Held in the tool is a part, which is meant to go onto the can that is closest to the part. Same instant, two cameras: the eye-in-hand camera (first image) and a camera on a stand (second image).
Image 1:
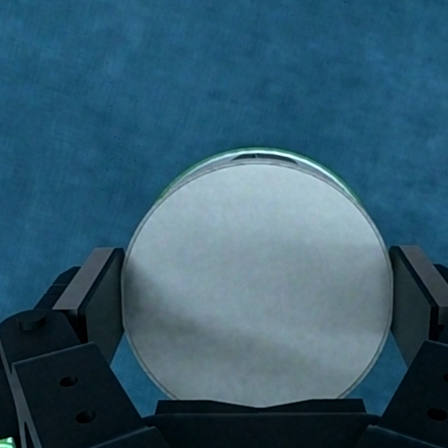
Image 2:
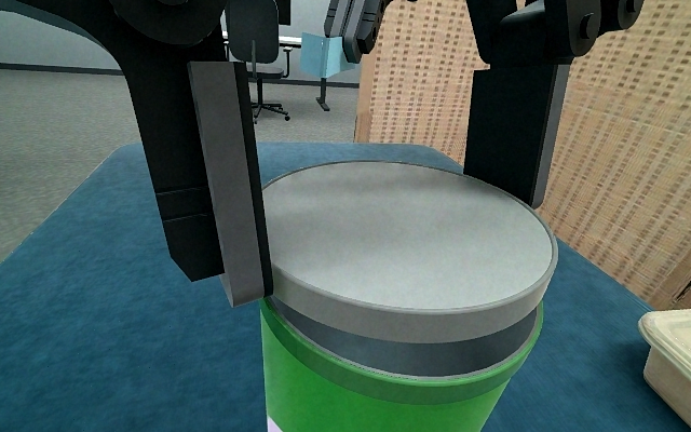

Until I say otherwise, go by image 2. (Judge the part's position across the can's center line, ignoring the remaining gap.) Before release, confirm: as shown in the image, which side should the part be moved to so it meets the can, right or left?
Right
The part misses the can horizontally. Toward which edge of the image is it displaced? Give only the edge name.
left
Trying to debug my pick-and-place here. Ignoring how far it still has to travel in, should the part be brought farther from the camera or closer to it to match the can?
Closer
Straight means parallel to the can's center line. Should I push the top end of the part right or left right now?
Right
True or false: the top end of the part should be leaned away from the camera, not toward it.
False
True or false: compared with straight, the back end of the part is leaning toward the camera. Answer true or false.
false
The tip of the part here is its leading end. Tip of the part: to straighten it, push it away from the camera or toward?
Away
